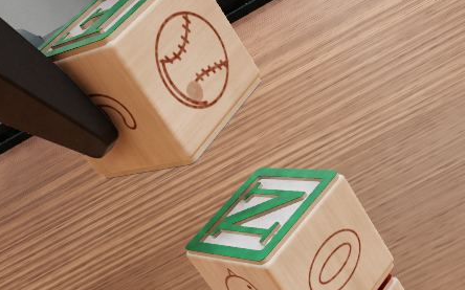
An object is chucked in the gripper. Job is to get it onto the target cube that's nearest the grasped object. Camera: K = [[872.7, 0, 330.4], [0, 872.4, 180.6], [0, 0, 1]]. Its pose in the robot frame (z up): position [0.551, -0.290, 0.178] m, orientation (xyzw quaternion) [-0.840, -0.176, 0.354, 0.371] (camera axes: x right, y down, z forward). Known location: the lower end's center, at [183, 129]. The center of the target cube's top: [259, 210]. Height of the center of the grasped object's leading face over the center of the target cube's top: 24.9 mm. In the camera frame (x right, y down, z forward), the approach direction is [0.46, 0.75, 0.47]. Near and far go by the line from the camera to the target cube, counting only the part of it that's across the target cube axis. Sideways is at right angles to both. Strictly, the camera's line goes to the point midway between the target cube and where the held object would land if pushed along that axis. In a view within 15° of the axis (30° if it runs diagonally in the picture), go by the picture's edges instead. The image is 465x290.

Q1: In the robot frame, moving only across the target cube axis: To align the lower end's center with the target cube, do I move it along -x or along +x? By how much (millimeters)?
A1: +x, 4.6 mm

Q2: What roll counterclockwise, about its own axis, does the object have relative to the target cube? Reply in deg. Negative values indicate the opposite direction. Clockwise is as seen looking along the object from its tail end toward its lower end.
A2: 11

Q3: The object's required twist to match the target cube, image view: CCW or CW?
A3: CW

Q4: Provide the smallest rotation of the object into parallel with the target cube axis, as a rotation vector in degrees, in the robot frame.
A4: [0, 0, 0]

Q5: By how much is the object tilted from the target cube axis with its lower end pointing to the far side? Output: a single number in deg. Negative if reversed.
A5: -1

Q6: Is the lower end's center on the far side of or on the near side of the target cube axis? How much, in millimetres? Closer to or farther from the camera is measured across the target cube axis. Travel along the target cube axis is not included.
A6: far side, 3.3 mm

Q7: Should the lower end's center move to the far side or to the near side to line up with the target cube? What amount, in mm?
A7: near side, 3.3 mm

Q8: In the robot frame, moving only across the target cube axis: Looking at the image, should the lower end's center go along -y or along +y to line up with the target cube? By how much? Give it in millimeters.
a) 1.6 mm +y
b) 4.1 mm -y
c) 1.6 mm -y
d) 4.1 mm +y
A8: a

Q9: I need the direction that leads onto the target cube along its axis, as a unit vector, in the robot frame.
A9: [0.00, 0.00, -1.00]

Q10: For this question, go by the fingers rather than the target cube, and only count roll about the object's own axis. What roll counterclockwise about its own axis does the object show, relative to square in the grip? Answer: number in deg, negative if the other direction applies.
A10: 12

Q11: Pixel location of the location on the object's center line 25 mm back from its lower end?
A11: [116, 32]

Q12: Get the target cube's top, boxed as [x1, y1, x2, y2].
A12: [182, 166, 339, 262]

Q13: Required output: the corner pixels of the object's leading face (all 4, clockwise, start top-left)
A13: [174, 100], [264, 78], [194, 164], [102, 180]

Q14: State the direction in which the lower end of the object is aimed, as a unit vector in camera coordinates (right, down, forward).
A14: [0.47, 0.75, 0.46]

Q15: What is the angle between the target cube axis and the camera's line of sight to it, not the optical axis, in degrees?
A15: 63 degrees

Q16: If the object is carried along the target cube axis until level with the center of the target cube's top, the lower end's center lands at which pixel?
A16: [242, 213]
